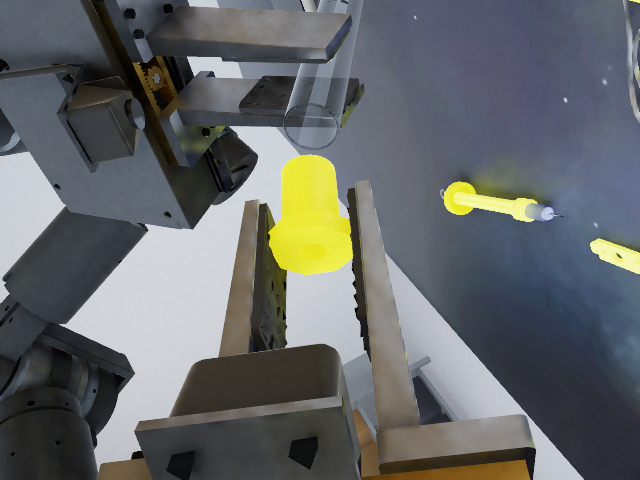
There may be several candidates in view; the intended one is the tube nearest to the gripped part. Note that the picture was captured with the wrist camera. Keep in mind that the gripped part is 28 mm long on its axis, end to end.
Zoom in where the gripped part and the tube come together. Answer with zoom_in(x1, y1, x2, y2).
zoom_in(170, 50, 420, 300)
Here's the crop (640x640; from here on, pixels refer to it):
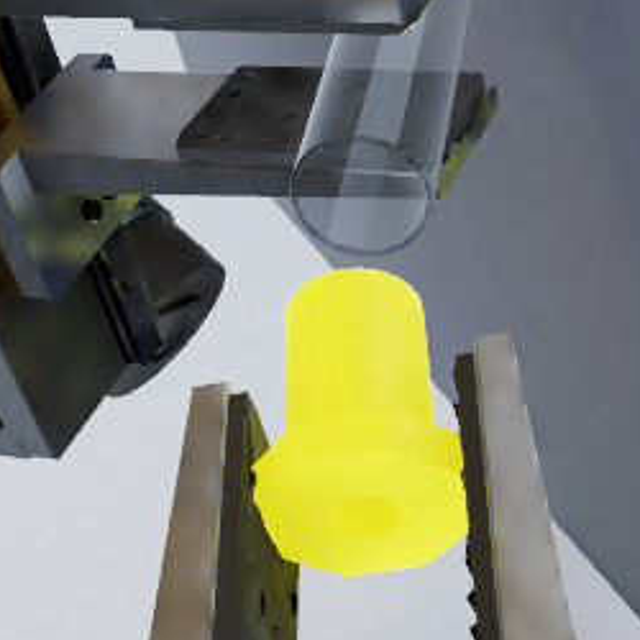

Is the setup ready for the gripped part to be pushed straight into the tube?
Not yet. Swing the gripped part's back end 13 degrees left and 7 degrees to the near side, pivoting on its leading end. Shift the gripped part 2.5 mm left and 3.8 mm to the far side. Then slide it straight in.

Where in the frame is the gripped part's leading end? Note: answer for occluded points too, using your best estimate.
(354, 313)

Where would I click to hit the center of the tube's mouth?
(360, 199)

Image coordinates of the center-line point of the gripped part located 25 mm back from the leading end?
(364, 490)

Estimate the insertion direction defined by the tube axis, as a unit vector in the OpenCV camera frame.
[0.13, -0.71, 0.69]

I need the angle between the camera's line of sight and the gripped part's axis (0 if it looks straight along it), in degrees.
49 degrees

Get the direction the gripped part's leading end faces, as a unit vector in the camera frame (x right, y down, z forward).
[-0.06, -0.82, 0.57]

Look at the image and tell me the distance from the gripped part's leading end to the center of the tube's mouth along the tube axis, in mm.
26.9 mm

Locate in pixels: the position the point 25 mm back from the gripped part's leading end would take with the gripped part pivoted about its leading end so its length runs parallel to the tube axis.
(318, 463)

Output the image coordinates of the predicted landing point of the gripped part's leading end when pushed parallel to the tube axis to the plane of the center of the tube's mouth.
(385, 179)
